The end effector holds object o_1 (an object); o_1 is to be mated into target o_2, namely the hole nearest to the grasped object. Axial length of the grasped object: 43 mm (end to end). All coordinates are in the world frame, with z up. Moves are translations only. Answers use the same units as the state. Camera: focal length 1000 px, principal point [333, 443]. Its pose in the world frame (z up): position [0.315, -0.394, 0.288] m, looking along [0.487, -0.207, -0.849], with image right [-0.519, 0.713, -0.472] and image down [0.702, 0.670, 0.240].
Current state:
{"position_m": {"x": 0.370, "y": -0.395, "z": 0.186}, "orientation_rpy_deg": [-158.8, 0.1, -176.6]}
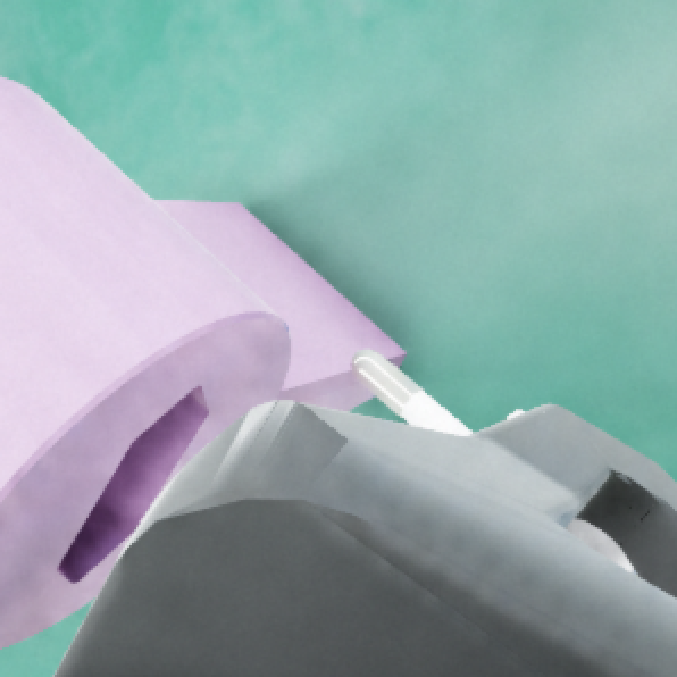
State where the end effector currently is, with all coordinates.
{"x": 0.370, "y": -0.395, "z": 0.186}
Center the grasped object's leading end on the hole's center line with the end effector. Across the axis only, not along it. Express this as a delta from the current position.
{"x": 0.020, "y": 0.000, "z": 0.011}
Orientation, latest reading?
[-158.8, 0.1, -176.6]
